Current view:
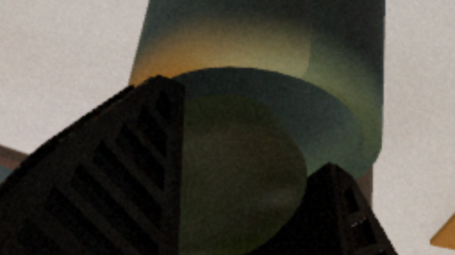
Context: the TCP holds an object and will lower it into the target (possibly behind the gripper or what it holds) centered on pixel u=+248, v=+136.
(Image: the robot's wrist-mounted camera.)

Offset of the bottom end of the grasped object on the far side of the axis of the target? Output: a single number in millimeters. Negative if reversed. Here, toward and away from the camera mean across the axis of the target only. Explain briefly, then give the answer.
Leading end at (203, 167), target at (248, 136)
Gap along the axis ≈ 7.2 mm
Pushed straight in, it lands at (210, 124)
Its miss has a component of 5.4 px toward the camera
Scale that way ≈ 3.74 px/mm
Offset = 5.4 / 3.74 = 1.4 mm
Answer: -1.4
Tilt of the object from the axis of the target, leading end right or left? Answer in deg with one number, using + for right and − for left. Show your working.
Leading end at (203, 167)
10 mm back along its center line: (223, 218)
If it were straight, that would be at (192, 231)
The difference has a component of 29.0 px right
At about 7.61 px/mm, that's 29.0 / 7.61 = 3.8 mm
Its tail end leans asin(3.8 / 10) = 22° that way, so its leading end points left
Answer: -22
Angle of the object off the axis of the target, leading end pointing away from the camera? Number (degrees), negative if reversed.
+18
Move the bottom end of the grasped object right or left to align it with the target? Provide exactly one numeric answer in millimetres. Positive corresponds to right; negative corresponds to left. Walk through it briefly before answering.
Leading end at (203, 167), target at (248, 136)
Gap along the axis ≈ 7.2 mm
Pushed straight in, it lands at (210, 124)
Its miss has a component of 39.4 px left
Scale that way ≈ 6.89 px/mm
Offset = 39.4 / 6.89 = 5.7 mm
Answer: +5.7
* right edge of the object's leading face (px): (290, 157)
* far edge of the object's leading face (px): (205, 230)
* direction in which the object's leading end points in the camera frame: [-0.24, -0.56, 0.79]
